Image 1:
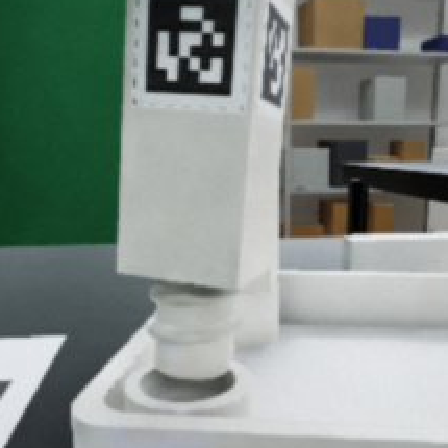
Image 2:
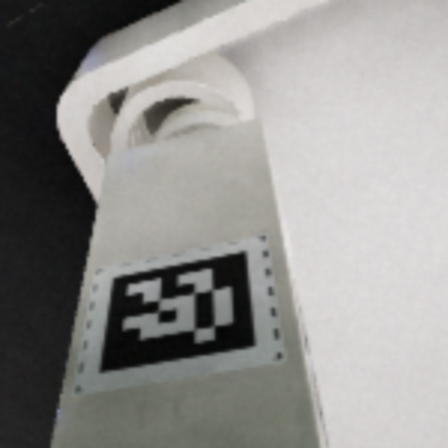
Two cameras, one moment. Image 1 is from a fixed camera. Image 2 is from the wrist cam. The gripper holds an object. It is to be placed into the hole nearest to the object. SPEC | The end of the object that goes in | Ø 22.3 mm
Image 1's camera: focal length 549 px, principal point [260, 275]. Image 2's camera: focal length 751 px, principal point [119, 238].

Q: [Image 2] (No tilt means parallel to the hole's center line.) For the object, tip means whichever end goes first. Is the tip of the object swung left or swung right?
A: It's swung left.
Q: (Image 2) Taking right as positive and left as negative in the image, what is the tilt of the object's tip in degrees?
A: -5°
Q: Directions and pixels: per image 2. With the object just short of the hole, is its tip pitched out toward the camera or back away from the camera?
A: Out toward the camera
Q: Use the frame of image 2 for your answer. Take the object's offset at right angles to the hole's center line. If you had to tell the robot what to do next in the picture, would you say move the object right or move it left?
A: I'd say move it left.
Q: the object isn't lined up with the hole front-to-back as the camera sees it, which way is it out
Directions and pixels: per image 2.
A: forward, toward the camera
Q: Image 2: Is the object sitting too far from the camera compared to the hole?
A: No
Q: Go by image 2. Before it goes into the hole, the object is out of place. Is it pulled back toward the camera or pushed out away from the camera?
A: Pulled back
